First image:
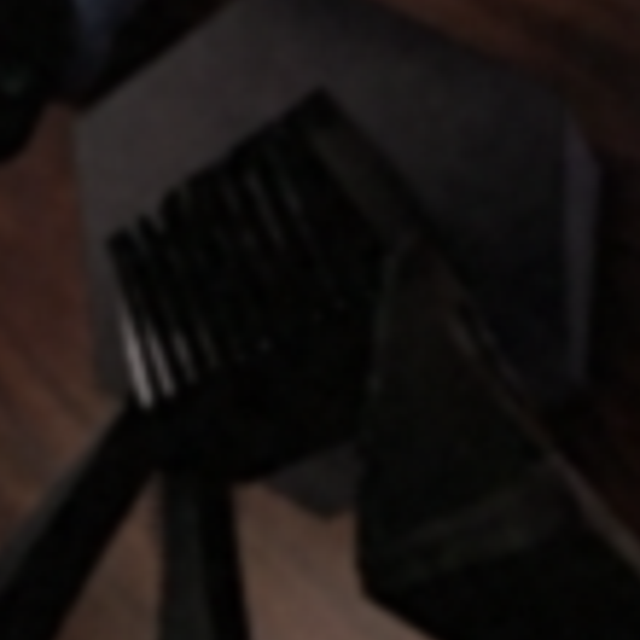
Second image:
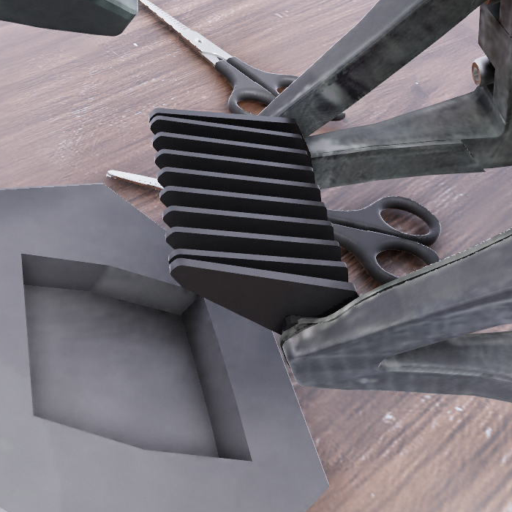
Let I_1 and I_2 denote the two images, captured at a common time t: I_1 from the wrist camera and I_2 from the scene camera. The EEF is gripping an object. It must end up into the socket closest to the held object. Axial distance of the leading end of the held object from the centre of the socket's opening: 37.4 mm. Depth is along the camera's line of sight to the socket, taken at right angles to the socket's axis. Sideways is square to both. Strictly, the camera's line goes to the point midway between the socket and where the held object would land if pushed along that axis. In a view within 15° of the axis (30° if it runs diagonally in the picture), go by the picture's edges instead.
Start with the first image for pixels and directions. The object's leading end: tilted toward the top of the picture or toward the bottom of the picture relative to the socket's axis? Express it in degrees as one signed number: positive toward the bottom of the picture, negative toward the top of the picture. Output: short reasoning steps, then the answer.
Leading end at (282, 305)
10 mm back along its center line: (266, 328)
If it were straight, that would be at (266, 319)
The difference has a component of 9.1 px toward the bottom of the picture
At about 5.8 px/mm, that's 9.1 / 5.8 = 1.6 mm
Its tail end leans asin(1.6 / 10) = 9° that way, so its leading end points toward the top of the picture
Answer: -9
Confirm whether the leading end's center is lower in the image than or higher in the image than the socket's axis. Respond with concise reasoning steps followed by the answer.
Leading end at (282, 305), socket at (309, 254)
Gap along the axis ≈ 37.4 mm
Pushed straight in, it lands at (326, 267)
Its miss has a component of 12.5 px toward the bottom of the picture
Scale that way ≈ 4.47 px/mm
Offset = 12.5 / 4.47 = 2.8 mm
Answer: lower
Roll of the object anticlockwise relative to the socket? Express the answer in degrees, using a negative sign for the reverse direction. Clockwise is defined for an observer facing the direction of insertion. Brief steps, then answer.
Across its leading end, its midline runs from (201, 182) to (358, 422)
Matched to the socket, that would run from (196, 186) to (363, 419)
So it's rolled about 3° clockwise
Answer: -3
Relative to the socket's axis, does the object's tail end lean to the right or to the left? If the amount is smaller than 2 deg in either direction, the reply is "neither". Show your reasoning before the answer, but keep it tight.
Leading end at (282, 305)
10 mm back along its center line: (266, 328)
If it were straight, that would be at (266, 319)
The difference has a component of 0.0 px to the left
At about 5.75 px/mm, that's 0.0 / 5.75 = 0.0 mm
Its tail end leans asin(0.0 / 10) = 0° that way
Answer: neither
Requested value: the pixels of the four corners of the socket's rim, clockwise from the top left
(145, 208), (339, 74), (484, 302), (281, 420)
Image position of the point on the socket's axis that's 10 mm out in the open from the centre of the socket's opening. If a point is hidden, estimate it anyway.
(298, 262)
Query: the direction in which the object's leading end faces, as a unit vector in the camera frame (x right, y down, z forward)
[0.21, -0.31, 0.93]
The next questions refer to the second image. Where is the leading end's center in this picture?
(246, 248)
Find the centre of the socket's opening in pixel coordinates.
(137, 350)
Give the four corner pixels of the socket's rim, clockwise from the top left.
(20, 238), (203, 293), (254, 461), (34, 438)
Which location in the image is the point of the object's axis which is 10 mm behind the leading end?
(284, 220)
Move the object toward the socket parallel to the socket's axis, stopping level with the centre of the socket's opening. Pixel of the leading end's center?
(151, 347)
